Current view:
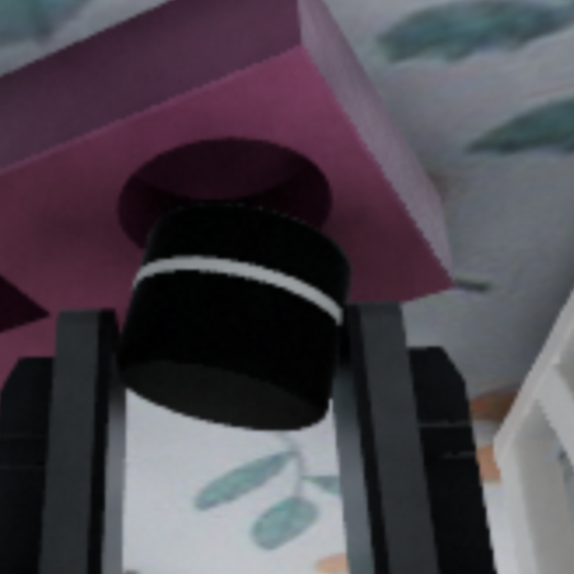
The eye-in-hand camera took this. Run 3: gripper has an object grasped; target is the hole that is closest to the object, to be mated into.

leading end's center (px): (252, 247)
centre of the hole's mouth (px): (224, 209)
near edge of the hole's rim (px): (218, 138)
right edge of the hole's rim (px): (332, 200)
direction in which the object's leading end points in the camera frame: [0.22, -0.93, 0.28]
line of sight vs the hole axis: 53 degrees
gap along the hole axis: 0.0074 m
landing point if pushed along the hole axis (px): (249, 201)

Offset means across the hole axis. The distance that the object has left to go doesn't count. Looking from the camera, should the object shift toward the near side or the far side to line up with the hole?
Far side

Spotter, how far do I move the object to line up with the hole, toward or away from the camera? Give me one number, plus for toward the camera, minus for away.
-1.3 mm

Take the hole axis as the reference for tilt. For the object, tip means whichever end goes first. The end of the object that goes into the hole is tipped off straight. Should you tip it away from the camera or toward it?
away

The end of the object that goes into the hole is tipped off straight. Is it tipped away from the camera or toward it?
toward

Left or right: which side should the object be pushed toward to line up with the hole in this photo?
left

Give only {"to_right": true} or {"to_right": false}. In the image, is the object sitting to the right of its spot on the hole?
{"to_right": true}

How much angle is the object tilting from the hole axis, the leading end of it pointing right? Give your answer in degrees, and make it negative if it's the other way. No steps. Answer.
+16
